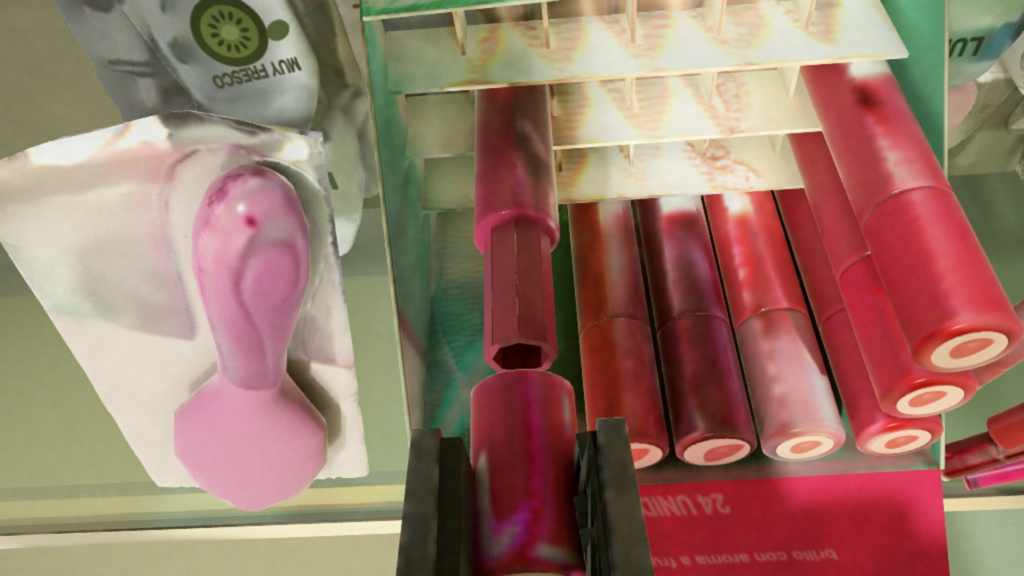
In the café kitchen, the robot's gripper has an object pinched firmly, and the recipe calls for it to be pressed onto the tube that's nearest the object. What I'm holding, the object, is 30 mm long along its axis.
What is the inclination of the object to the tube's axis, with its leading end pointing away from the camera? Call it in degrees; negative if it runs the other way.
-0.4
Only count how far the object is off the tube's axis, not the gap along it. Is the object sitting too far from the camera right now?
No
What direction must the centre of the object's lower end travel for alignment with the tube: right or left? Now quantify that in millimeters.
0.1 mm left
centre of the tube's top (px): x=520, y=358
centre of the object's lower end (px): x=522, y=393
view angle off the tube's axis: 59.7°
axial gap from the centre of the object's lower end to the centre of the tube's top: 8.7 mm
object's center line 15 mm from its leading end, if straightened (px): x=525, y=481
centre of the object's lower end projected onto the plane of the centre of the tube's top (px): x=520, y=347
